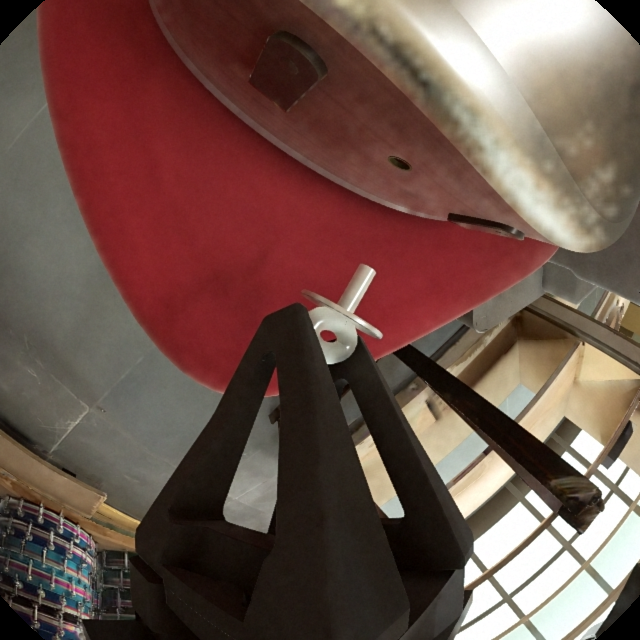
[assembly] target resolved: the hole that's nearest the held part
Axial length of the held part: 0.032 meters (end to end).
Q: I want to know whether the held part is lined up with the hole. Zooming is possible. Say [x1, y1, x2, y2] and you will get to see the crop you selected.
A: [190, 130, 480, 420]
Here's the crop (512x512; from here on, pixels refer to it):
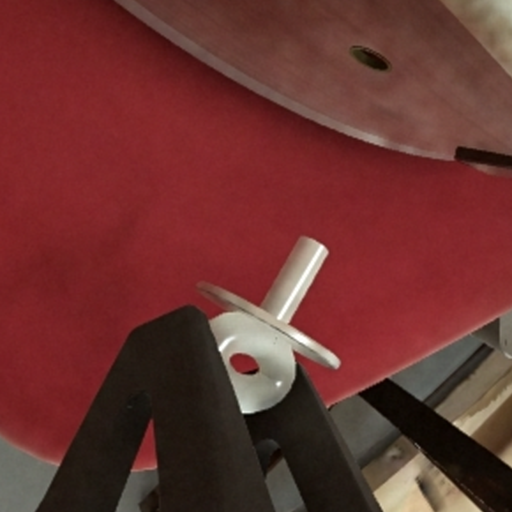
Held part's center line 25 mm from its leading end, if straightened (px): [249, 371]
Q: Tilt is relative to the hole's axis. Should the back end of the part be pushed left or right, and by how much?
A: Right, 3.2°
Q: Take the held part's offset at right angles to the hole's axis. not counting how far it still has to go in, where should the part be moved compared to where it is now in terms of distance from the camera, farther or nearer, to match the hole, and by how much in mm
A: nearer, 2.9 mm
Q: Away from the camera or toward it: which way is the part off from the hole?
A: away
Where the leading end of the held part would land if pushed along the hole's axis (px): [394, 79]
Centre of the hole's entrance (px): [370, 60]
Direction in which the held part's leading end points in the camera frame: [0.50, -0.87, 0.01]
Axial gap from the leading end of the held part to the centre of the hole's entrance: 33.0 mm
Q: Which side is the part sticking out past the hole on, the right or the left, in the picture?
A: right
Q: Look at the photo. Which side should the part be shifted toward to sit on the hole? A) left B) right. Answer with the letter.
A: A
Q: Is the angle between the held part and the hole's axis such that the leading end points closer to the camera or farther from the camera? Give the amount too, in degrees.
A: Farther, 14.0 deg
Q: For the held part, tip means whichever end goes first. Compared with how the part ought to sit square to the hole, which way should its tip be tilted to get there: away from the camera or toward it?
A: Toward it
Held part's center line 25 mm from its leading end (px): [240, 373]
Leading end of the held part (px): [313, 244]
